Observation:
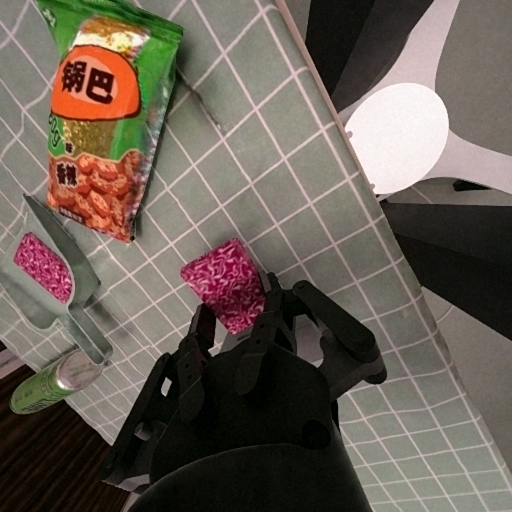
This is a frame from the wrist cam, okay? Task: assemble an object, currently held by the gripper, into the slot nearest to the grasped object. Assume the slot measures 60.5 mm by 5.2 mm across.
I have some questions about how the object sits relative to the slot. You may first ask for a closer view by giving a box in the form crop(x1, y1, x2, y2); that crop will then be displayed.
crop(170, 230, 330, 390)
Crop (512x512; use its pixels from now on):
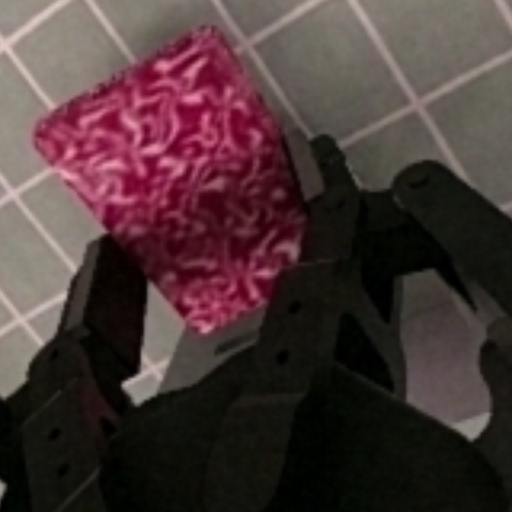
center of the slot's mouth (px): [291, 318]
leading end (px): [275, 293]
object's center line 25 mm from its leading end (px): [236, 240]
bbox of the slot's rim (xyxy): [213, 277, 375, 356]
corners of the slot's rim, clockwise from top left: [217, 345], [374, 277], [375, 288], [213, 356]
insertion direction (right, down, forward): [0.53, 0.83, 0.18]
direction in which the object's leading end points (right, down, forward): [0.48, 0.79, 0.38]
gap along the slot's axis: 7.3 mm
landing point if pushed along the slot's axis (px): [286, 310]

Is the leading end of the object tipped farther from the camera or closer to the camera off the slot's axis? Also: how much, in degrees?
12° farther

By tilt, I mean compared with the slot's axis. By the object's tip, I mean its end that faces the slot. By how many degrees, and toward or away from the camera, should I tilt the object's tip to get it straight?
12 degrees, toward the camera.

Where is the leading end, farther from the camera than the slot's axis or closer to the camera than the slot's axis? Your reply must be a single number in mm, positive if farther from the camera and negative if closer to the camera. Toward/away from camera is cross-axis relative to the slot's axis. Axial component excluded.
5.8

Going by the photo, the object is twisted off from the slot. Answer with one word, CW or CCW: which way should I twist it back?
CW

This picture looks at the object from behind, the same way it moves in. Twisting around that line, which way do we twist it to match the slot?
Clockwise.
